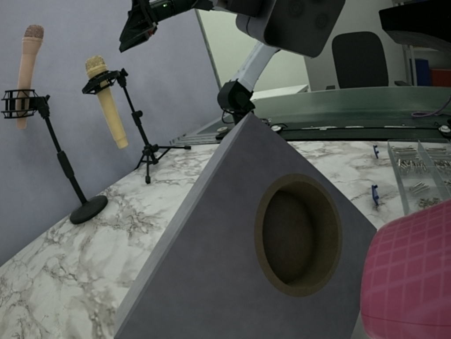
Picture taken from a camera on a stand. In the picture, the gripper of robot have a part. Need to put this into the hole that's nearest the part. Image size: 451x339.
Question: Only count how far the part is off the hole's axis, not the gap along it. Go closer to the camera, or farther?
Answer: Closer.
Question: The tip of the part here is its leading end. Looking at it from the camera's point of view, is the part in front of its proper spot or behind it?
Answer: behind
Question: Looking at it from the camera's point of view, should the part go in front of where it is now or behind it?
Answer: front
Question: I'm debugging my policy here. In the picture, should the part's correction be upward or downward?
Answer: Upward
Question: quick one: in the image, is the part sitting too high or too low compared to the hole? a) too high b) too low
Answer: b
